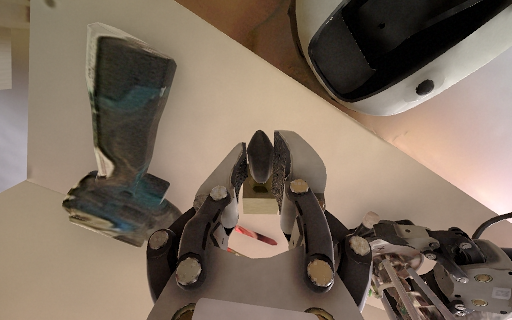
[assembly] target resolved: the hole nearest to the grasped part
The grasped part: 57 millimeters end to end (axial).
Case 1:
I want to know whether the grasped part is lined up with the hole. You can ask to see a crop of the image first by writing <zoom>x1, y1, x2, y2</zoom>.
<zoom>210, 110, 330, 230</zoom>
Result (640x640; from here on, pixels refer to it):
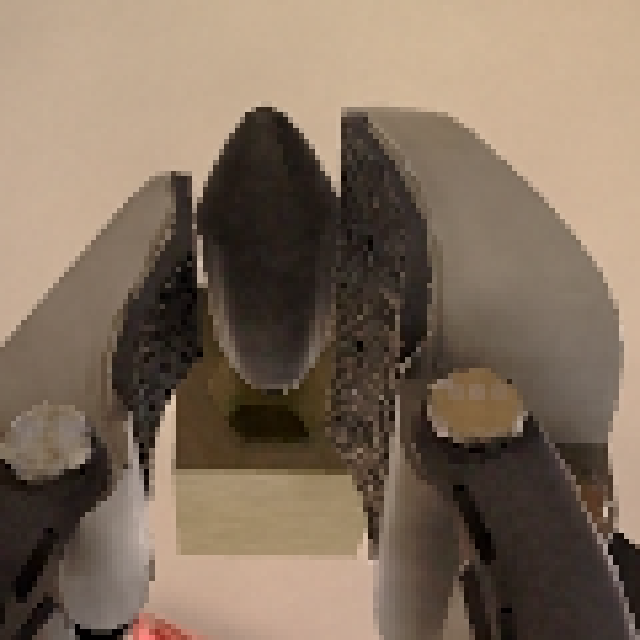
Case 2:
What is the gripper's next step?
Swing the grasped part's tail end 6° right and 8° towards the camera, pivoting on its leading end. Then push it straight in.
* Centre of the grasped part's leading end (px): [274, 381]
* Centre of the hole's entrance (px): [273, 385]
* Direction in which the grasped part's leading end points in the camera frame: [0.04, 0.65, 0.76]
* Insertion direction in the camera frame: [-0.04, 0.53, 0.85]
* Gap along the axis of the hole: 2.7 mm
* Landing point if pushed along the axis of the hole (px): [273, 388]
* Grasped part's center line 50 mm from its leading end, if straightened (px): [299, 204]
